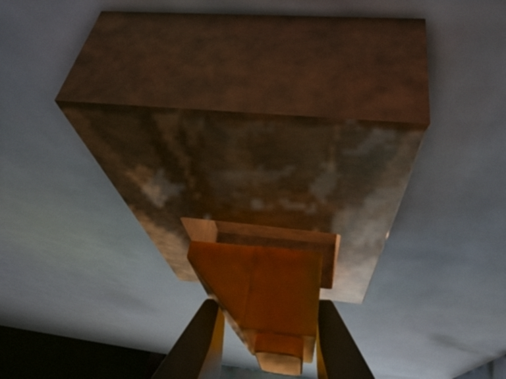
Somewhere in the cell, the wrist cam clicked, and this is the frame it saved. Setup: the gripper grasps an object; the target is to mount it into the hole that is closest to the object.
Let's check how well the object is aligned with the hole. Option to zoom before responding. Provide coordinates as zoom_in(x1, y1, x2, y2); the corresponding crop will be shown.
zoom_in(100, 79, 400, 379)
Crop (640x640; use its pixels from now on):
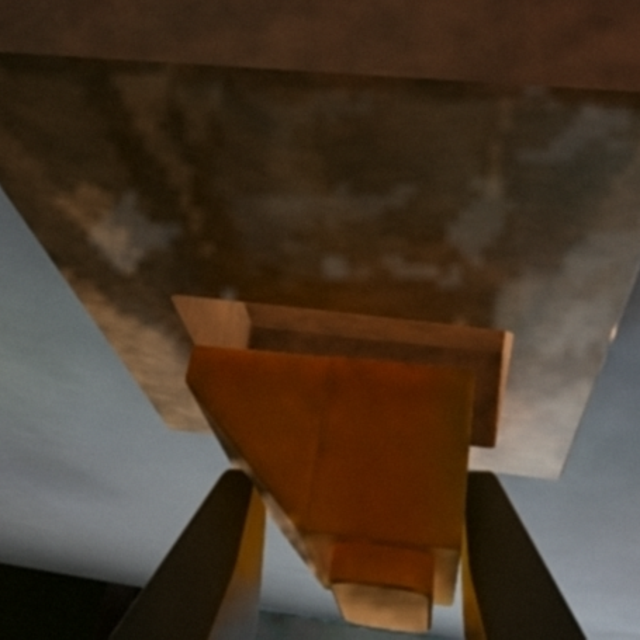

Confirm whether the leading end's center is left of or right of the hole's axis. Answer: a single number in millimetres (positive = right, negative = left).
-0.5

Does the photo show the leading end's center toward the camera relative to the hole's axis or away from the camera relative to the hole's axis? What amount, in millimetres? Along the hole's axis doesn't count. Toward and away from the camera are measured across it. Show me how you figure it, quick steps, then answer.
Leading end at [341, 406], hole at [349, 380]
Gap along the axis ≈ 0.8 mm
Pushed straight in, it lands at [342, 400]
Its miss has a component of 21.0 px away from the camera
Scale that way ≈ 2.98 px/mm
Offset = 21.0 / 2.98 = 7.0 mm
=> 7.0 mm away

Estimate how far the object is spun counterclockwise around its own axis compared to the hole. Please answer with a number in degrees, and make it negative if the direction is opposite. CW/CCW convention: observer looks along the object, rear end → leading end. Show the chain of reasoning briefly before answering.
Across its leading end, its midline runs from [217, 393] to [469, 420]
Matched to the hole, that would run from [217, 394] to [469, 419]
So it's rolled about 1° clockwise
=> -1

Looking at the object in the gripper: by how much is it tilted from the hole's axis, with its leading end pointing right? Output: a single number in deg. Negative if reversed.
-1

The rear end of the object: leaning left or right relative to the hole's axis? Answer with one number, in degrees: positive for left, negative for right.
-1
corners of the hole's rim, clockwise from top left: [168, 294], [514, 330], [494, 449], [231, 416]
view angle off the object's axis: 70°
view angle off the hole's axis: 68°
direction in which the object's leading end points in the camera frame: [0.14, -0.85, 0.50]
